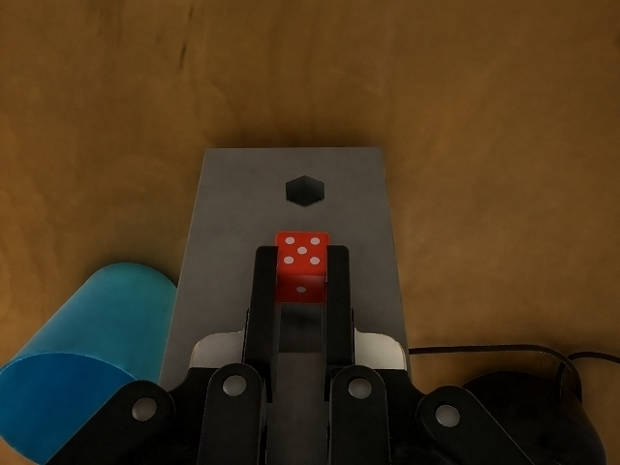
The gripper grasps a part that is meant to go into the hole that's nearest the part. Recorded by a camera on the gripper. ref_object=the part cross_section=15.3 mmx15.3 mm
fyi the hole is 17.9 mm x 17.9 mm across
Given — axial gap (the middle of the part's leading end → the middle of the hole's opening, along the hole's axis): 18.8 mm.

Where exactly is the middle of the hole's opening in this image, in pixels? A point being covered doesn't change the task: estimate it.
[302, 327]
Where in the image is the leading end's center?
[302, 283]
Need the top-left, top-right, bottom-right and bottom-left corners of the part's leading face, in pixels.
[277, 263], [327, 264], [327, 306], [274, 304]
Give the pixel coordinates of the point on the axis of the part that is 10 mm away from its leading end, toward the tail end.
[302, 262]
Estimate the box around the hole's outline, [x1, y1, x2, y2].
[273, 303, 331, 352]
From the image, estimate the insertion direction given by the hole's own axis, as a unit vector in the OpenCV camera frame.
[0.01, 0.66, 0.75]
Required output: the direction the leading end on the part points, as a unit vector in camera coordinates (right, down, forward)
[-0.01, 0.67, 0.74]
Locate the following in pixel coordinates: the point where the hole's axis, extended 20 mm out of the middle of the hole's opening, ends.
[301, 290]
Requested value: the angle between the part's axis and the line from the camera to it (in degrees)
36.7
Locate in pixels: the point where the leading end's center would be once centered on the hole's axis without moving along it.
[301, 292]
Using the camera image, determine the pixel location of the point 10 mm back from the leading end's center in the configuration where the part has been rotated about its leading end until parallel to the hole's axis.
[301, 262]
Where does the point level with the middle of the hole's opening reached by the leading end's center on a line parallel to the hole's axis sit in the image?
[303, 318]
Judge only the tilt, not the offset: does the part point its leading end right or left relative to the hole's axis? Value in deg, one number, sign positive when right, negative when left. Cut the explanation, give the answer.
-1.7
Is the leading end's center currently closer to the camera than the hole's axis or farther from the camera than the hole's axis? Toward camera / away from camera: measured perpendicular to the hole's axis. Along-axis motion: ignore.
farther
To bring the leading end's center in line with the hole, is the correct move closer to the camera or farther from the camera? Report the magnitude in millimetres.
3.2 mm closer
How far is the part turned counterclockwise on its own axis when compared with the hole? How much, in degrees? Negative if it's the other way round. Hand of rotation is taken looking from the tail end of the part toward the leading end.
-1.1
